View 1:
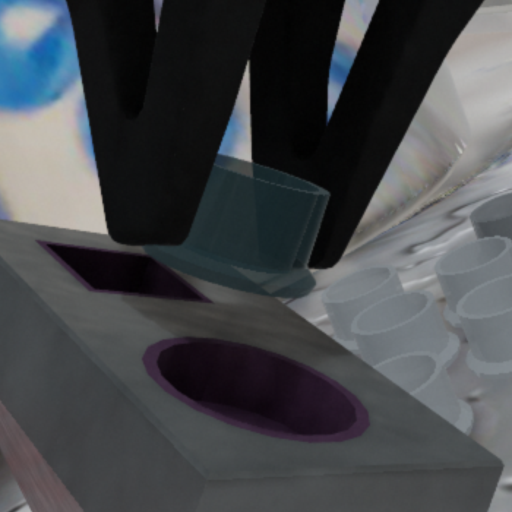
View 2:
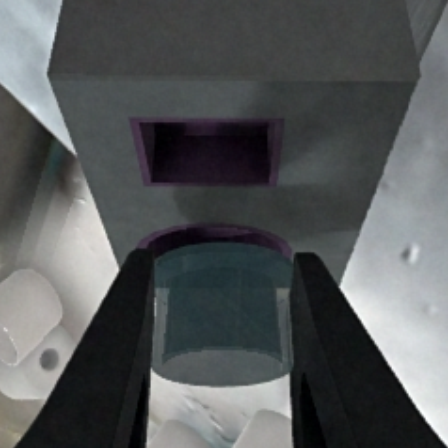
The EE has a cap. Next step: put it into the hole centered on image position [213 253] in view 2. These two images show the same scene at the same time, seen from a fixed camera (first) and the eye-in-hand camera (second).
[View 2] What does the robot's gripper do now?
Tilt the cap's rear end 3° away from the viewer, pivoting on its leading end. Move the cap 1 mm to the left and 16 mm away from the viewer. Then guide it straight in.
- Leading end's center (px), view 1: (227, 268)
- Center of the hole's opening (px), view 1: (258, 385)
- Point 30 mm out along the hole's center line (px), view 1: (342, 143)
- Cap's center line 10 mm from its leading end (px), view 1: (251, 193)
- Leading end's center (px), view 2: (222, 273)
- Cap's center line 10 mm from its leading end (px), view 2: (222, 344)
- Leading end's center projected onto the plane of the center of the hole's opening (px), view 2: (223, 217)
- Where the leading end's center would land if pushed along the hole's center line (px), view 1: (205, 331)
